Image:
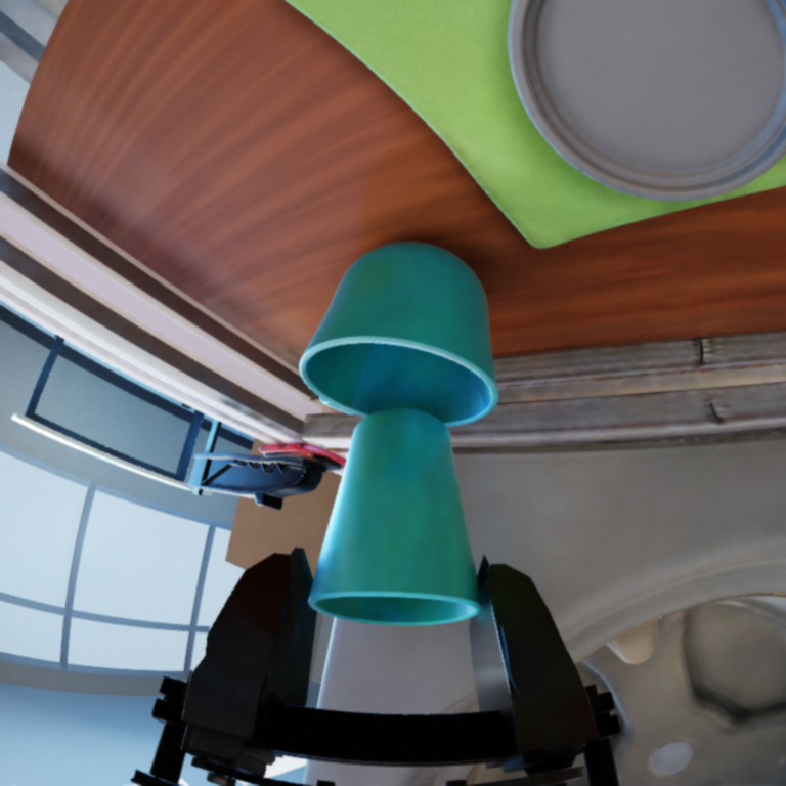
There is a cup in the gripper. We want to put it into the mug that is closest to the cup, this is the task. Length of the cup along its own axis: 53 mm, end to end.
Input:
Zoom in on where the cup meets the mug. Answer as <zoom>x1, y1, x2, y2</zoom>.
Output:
<zoom>200, 280, 660, 740</zoom>
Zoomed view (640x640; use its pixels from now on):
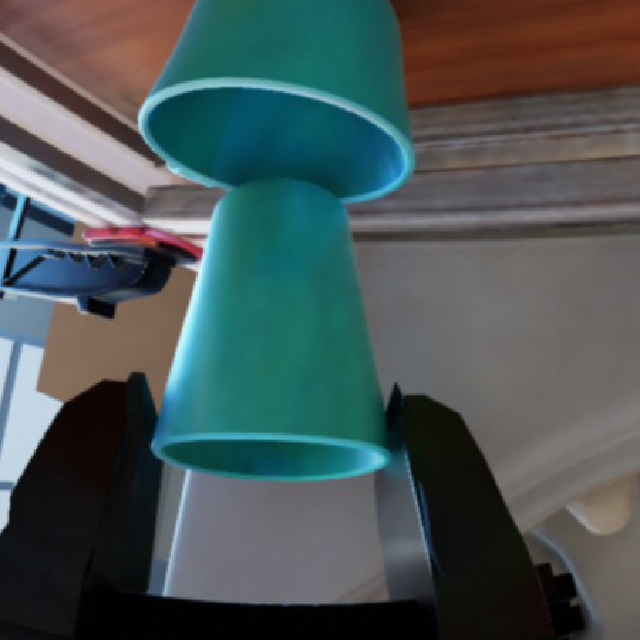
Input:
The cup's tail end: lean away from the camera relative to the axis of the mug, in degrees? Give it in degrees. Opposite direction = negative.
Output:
-20
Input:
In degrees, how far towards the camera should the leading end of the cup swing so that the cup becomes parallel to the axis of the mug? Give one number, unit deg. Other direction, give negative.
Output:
20
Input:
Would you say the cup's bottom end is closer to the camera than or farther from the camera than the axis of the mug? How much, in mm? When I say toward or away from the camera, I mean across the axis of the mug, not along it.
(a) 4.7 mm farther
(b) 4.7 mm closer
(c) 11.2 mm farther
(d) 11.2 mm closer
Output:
c
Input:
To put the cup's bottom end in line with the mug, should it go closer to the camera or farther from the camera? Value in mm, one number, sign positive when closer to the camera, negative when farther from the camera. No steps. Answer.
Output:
11.2
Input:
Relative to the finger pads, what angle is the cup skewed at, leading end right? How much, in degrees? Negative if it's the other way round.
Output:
1
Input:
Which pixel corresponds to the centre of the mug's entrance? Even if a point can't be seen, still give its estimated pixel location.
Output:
(274, 157)
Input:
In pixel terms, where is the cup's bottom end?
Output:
(280, 219)
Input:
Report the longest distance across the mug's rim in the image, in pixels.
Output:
262
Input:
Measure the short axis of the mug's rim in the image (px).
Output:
106
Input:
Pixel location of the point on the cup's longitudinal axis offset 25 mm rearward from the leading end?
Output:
(277, 322)
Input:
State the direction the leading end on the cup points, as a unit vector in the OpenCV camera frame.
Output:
[0.04, -0.74, 0.67]
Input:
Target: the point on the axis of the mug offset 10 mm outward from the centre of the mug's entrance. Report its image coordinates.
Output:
(265, 202)
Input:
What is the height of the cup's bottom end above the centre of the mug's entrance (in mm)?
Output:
9.7
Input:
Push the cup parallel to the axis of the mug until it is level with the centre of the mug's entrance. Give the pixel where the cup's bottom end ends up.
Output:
(287, 178)
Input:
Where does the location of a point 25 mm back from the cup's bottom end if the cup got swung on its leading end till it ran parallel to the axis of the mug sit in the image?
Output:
(261, 331)
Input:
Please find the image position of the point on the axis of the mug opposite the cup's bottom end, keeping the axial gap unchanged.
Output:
(266, 200)
